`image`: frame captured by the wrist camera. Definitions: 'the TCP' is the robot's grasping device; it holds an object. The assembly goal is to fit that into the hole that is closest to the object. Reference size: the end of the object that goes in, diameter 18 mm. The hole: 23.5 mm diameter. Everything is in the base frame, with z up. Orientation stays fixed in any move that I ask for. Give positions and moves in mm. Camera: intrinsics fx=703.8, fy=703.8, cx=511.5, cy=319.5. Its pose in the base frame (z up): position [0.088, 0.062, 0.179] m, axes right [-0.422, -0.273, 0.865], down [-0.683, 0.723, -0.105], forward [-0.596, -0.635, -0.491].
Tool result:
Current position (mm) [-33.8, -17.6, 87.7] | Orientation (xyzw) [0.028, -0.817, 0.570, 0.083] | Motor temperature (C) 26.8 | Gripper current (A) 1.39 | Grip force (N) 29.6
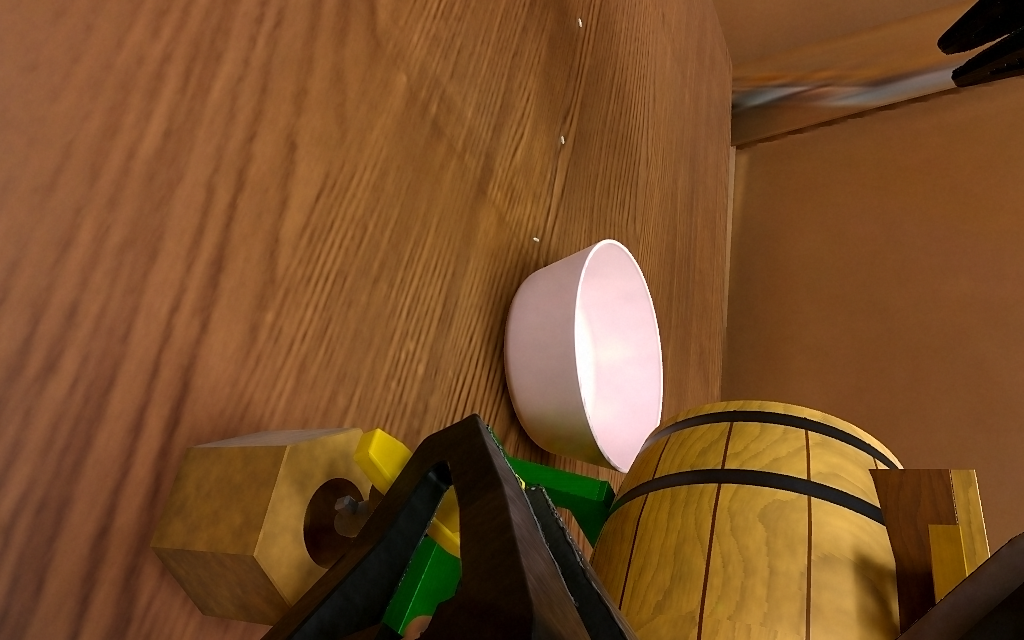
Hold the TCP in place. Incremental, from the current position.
[0.0, 0.0, 0.0]
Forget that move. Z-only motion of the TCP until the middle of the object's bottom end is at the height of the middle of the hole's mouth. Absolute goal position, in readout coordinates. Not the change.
[-33.8, -17.6, 84.5]
